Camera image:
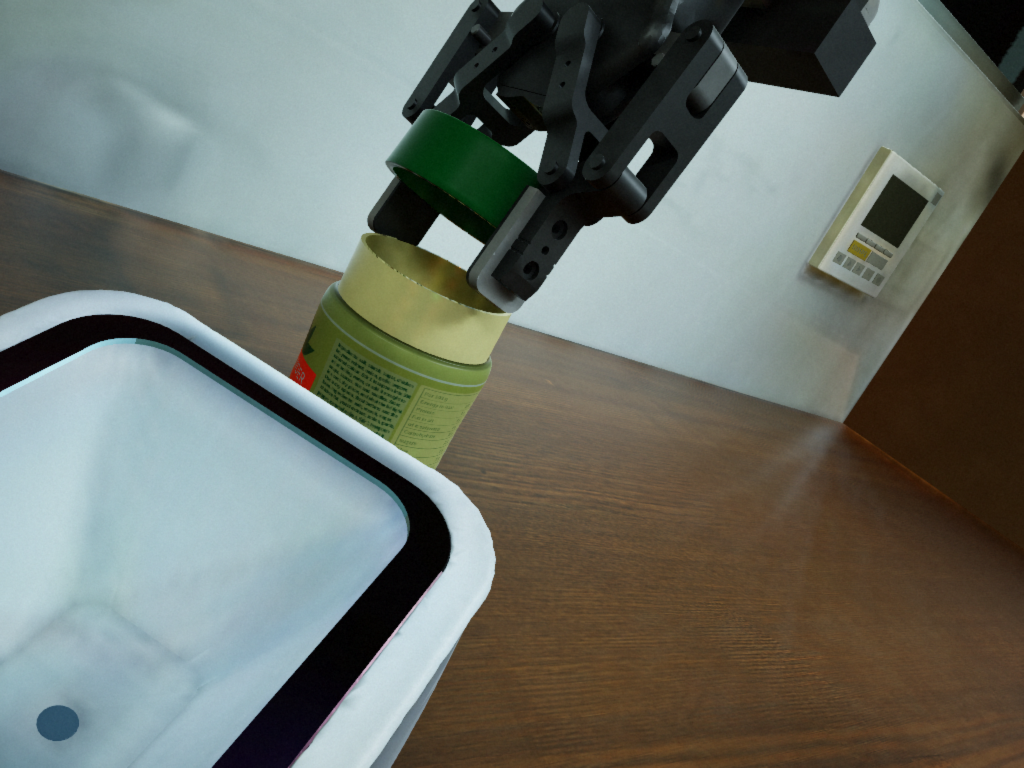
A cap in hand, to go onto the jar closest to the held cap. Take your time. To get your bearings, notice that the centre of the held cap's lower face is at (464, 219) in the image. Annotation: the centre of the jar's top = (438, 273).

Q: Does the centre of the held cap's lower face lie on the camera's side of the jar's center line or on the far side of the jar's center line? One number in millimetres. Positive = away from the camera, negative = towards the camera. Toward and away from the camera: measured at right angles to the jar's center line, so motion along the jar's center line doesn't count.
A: 0
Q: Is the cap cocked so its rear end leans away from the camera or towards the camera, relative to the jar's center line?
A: Away
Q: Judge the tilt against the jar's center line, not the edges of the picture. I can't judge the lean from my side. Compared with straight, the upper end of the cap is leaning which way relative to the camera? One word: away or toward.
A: away
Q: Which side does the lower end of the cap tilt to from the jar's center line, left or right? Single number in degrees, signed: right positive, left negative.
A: -8
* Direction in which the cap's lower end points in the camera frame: [-0.56, 0.83, 0.00]
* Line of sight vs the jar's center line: 78 degrees
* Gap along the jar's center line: 22 mm
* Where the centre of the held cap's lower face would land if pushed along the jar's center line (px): (437, 273)
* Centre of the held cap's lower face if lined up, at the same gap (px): (465, 219)
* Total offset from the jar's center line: 0 mm
